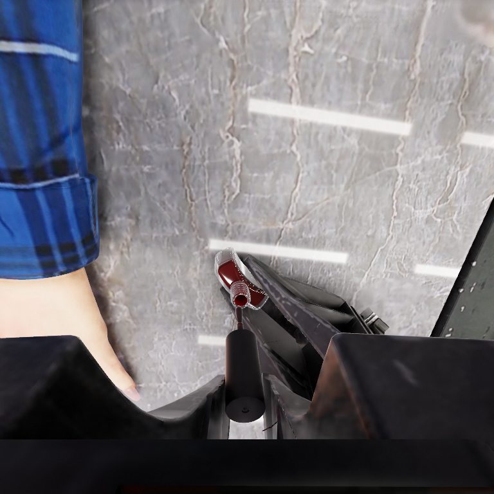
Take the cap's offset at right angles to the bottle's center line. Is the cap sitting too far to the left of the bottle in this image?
Yes

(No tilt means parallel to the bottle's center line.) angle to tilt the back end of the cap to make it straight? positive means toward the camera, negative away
+5.3°

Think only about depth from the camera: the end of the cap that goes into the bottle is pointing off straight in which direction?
Toward the camera

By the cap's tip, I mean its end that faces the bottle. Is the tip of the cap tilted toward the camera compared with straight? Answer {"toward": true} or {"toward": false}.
{"toward": true}
